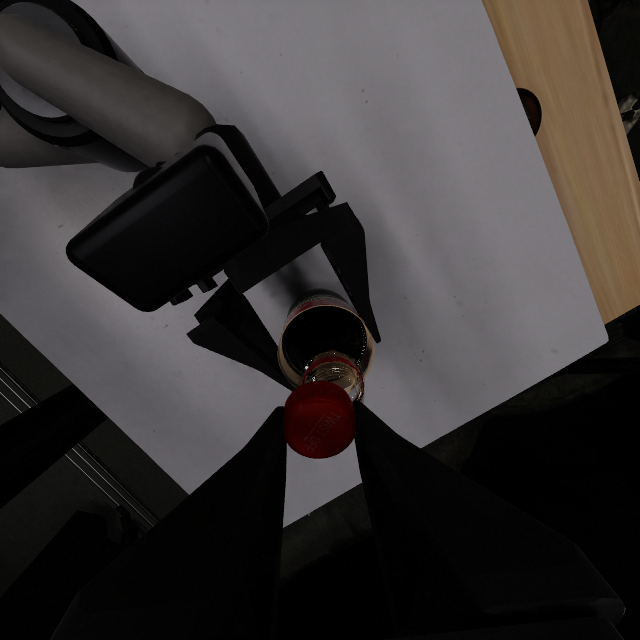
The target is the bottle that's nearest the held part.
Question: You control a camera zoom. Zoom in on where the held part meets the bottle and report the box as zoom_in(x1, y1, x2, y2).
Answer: zoom_in(230, 320, 410, 500)
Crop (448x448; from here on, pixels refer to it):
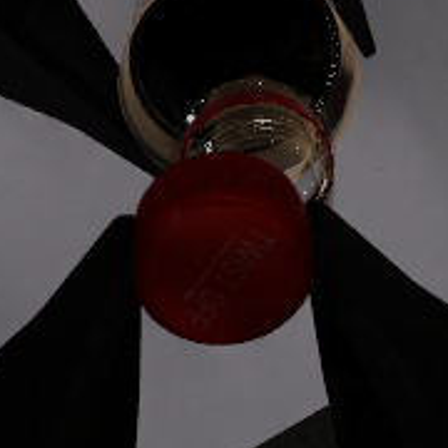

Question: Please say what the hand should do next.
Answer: Tilt the held part's tail end 2° nearer to the camera, pivoting on its leading end. Shift the held part 7.6 mm to the right and 2.2 mm nearer to the camera. Then guide it straight on.

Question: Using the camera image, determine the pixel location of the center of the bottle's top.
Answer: (262, 205)

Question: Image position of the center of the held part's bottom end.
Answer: (220, 226)

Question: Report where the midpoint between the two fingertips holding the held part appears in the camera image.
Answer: (221, 237)

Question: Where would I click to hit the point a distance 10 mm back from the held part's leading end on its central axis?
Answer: (224, 264)

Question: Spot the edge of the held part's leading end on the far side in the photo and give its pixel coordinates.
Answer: (230, 296)

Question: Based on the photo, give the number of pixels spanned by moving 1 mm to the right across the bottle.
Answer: 5.8

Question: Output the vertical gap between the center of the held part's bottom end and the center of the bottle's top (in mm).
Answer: 1.2

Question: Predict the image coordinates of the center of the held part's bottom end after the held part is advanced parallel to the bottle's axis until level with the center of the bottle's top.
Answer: (220, 221)

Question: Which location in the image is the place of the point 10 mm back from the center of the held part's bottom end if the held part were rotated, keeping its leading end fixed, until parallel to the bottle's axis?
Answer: (223, 262)
